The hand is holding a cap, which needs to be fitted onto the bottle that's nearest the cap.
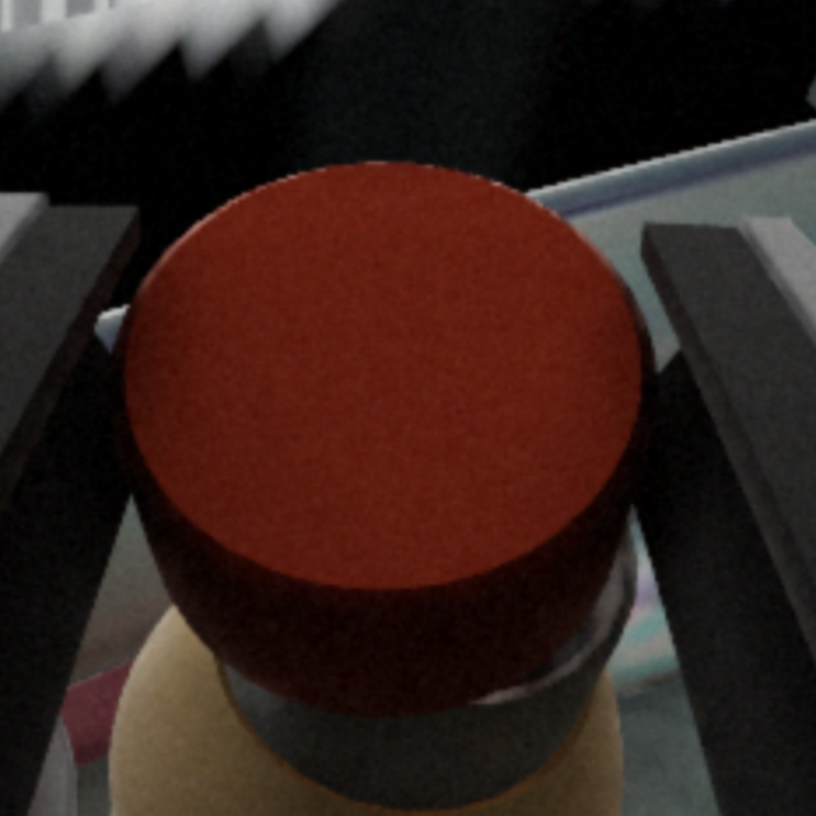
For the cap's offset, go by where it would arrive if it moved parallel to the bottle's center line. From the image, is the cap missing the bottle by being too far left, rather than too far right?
Yes
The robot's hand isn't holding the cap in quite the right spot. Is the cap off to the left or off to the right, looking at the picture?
It's off to the left.
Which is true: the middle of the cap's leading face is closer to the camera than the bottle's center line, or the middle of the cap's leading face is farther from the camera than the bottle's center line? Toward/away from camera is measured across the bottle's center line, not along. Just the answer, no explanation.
Closer
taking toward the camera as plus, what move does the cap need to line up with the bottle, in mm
-1.2 mm
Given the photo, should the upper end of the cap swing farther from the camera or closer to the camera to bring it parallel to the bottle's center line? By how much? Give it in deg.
11.2° farther
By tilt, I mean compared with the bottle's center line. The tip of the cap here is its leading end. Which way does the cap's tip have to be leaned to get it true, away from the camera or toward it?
Toward
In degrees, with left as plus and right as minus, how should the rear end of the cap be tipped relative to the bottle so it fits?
-7.2°
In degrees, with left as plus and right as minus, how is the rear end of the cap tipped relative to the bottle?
+7.2°
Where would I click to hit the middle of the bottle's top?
(440, 534)
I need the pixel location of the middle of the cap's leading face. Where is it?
(384, 491)
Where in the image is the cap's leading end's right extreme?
(619, 544)
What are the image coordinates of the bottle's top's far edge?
(479, 392)
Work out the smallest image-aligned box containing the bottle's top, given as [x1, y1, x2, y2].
[233, 382, 638, 716]
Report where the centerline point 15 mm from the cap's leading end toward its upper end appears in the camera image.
(383, 391)
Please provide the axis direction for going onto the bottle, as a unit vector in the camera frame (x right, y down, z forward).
[-0.21, 0.64, 0.74]
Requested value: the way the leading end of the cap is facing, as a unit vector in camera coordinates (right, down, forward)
[-0.05, 0.52, 0.85]
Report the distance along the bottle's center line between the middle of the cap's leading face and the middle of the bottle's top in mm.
5.0 mm
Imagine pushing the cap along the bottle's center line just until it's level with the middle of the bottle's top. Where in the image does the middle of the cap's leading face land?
(375, 526)
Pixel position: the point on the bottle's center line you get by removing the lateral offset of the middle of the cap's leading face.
(451, 500)
